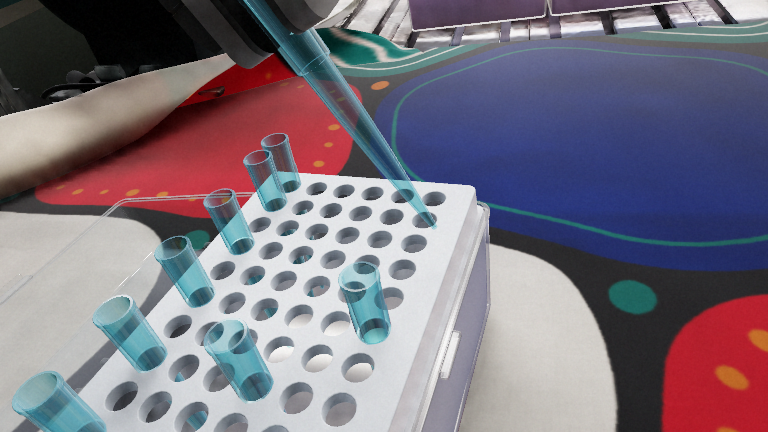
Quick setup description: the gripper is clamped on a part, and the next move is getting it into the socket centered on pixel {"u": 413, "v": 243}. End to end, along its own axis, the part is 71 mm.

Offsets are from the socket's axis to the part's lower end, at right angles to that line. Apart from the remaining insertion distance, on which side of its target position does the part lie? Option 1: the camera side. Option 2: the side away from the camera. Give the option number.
1
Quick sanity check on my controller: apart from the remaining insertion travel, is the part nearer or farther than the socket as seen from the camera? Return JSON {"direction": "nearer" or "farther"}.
{"direction": "nearer"}
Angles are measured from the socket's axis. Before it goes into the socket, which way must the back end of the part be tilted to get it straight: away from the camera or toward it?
The back end must be tilted 4° toward the camera.
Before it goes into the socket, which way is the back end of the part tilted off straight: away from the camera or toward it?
The back end is tilted 4° away from the camera.
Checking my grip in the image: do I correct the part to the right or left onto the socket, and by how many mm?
Left, 6.5 mm
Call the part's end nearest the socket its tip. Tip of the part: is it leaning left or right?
Right.
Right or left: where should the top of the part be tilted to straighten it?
right
